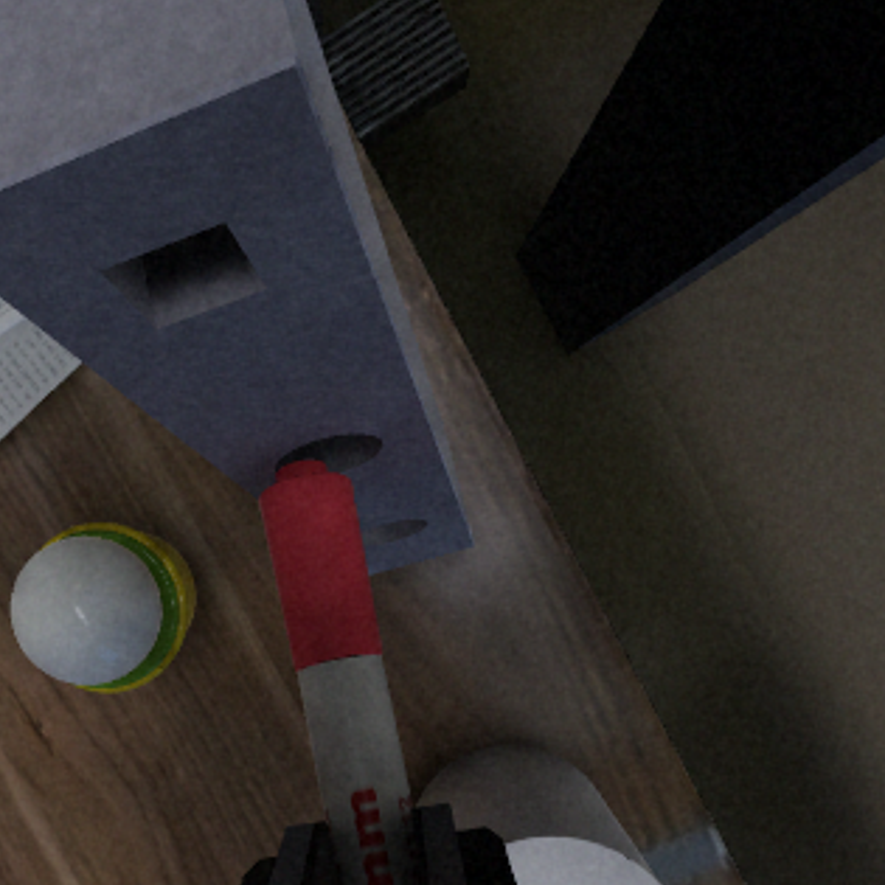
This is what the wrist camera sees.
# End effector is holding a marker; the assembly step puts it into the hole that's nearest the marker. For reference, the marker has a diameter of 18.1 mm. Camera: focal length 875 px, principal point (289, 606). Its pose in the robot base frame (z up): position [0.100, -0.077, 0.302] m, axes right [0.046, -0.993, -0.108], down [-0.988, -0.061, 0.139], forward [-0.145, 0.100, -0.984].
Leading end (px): (300, 468)
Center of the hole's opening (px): (328, 457)
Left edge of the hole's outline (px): (275, 470)
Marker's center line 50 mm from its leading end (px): (351, 726)
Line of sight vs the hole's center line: 70.4°
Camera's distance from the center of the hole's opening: 16.8 cm
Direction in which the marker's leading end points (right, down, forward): [-0.18, -0.96, 0.20]
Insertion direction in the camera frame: [-0.21, -0.96, 0.19]

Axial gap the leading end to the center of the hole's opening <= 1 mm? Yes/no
Yes
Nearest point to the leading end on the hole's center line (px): (329, 458)
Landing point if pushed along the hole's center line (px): (300, 467)

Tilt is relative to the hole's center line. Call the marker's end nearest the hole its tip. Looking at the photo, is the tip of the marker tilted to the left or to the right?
To the right.

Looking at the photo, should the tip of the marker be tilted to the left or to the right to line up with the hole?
To the left.

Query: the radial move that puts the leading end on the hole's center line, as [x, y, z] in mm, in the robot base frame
[2.1, -5.5, 1.0]

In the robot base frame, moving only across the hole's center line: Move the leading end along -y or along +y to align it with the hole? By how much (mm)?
-y, 5 mm

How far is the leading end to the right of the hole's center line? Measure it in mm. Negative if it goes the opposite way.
-6

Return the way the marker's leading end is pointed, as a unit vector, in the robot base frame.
[0.92, 0.26, -0.31]

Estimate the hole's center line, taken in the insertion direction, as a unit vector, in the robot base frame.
[0.91, 0.29, -0.29]
